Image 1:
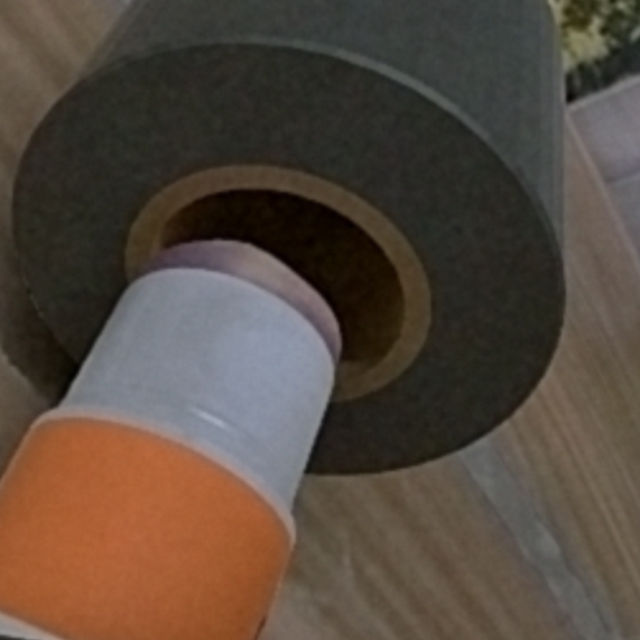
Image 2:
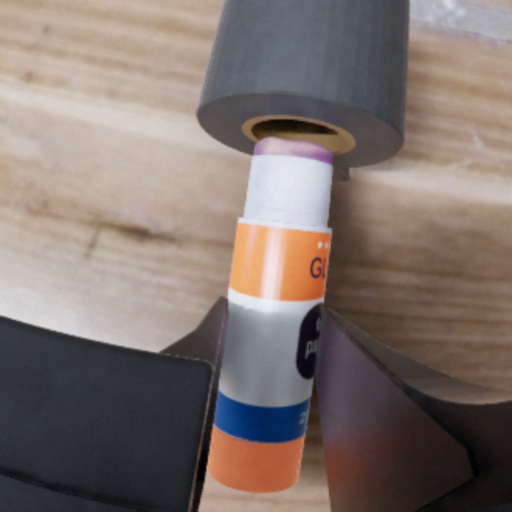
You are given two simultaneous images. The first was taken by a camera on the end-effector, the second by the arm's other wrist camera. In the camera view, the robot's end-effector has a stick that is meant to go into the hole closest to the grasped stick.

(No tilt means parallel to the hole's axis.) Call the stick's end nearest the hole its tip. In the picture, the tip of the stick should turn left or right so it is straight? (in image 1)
left

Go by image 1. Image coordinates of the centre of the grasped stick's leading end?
[241, 308]

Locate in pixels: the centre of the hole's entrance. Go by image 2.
[298, 137]

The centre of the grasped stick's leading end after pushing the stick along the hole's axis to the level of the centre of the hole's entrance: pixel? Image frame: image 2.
[294, 141]

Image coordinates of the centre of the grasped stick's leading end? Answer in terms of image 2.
[294, 144]

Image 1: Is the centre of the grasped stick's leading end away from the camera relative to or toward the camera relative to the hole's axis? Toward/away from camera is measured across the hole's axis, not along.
away

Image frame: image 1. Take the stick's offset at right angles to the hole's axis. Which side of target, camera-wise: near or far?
Far.

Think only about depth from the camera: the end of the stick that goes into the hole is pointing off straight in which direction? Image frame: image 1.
Toward the camera

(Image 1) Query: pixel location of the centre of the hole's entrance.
[274, 296]

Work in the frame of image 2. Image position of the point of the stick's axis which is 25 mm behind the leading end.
[284, 226]

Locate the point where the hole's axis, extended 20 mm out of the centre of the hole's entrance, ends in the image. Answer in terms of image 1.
[224, 437]

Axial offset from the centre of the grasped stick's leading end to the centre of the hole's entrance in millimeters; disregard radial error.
1.0 mm

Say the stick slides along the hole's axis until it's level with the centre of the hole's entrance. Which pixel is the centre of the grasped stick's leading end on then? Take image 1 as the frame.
[244, 302]

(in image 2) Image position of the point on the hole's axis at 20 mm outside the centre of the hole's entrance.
[288, 203]

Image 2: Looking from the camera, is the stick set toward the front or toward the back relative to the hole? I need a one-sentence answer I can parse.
It is set toward the back.

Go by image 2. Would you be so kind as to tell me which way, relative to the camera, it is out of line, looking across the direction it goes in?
Away from the camera
